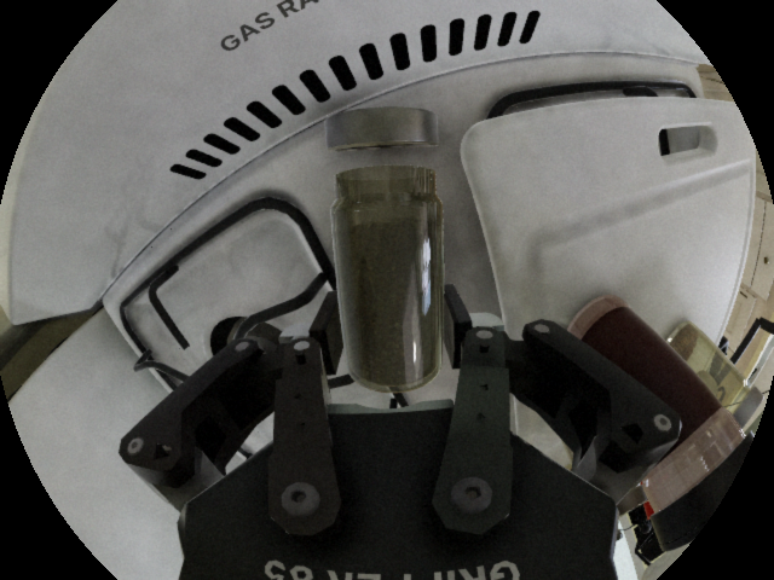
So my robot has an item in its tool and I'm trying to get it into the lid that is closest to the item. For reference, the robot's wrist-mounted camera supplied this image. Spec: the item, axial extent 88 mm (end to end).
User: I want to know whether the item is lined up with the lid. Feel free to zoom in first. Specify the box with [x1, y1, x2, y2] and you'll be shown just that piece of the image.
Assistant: [170, 70, 500, 400]
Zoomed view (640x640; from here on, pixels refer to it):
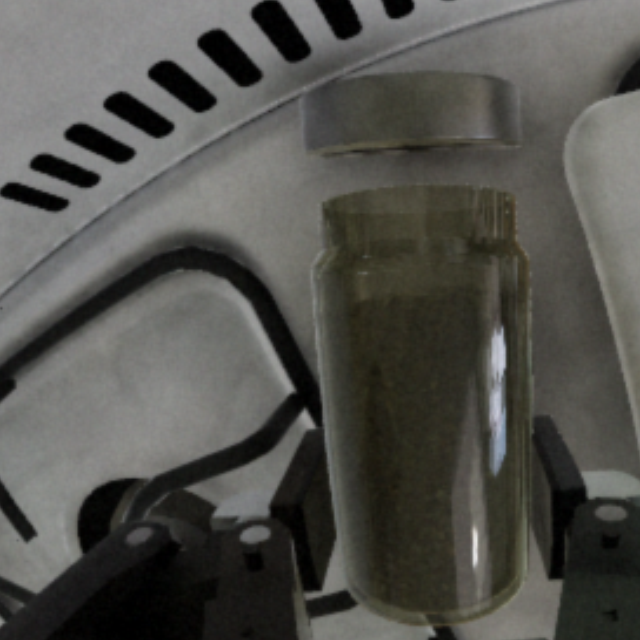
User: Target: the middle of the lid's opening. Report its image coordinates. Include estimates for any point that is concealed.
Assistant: [411, 148]
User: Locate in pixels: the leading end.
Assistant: [416, 200]
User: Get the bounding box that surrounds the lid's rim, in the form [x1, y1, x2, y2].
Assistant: [314, 143, 511, 157]
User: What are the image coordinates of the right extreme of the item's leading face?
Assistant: [513, 197]
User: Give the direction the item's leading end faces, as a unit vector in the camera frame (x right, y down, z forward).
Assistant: [-0.05, -0.96, -0.27]
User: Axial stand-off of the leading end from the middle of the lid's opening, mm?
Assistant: 11 mm
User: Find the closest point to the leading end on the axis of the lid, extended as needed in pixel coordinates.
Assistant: [414, 199]
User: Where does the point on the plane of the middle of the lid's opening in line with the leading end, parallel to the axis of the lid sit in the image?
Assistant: [413, 148]
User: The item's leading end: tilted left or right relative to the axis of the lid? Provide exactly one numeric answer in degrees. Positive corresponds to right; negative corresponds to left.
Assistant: 0.3
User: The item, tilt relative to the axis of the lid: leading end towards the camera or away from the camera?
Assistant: Away
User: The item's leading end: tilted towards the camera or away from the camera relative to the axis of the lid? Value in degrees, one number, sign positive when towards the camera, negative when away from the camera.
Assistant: -12.3
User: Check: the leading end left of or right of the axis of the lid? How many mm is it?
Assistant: 0 mm
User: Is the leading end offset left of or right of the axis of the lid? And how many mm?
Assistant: 0 mm
